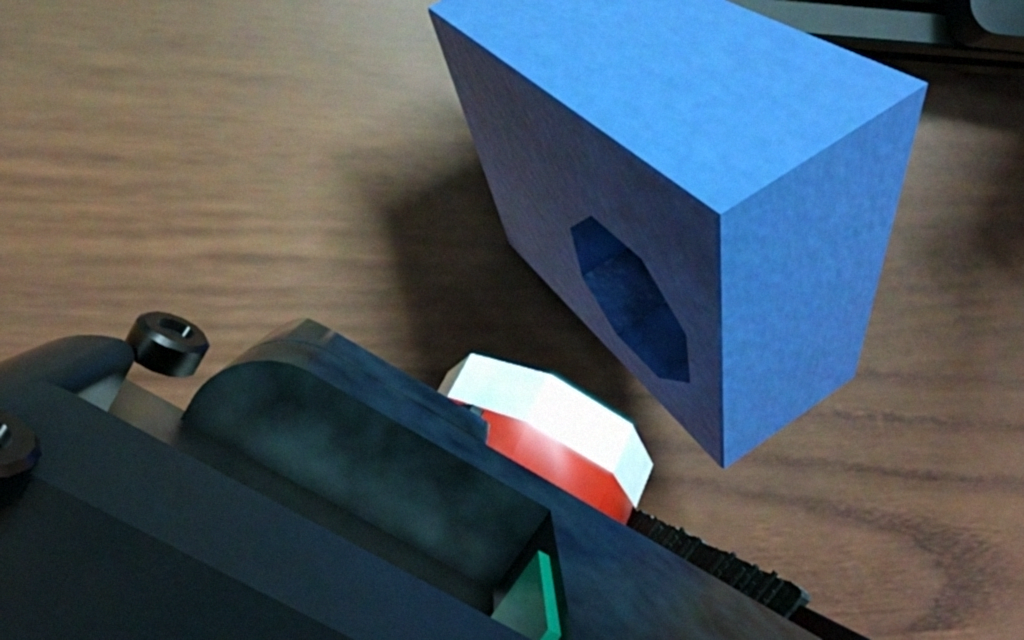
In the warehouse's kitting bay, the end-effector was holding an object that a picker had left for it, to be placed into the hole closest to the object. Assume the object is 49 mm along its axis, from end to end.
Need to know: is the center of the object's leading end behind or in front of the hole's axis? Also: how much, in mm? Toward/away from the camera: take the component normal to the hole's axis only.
In front, 14.0 mm
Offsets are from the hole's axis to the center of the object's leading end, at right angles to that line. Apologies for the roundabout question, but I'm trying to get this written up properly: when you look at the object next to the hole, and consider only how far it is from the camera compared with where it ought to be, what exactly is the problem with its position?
It's too close to the camera
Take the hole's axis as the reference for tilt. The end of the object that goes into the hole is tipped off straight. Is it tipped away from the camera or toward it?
away
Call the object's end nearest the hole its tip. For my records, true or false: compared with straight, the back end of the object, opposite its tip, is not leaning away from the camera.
True
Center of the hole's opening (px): (627, 302)
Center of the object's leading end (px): (547, 415)
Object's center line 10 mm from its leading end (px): (525, 461)
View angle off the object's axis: 73°
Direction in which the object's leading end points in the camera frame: [0.43, -0.81, 0.39]
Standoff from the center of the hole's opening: 30.6 mm
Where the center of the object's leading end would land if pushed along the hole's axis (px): (673, 332)
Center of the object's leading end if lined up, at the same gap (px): (512, 375)
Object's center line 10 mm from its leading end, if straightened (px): (504, 443)
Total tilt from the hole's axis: 32°
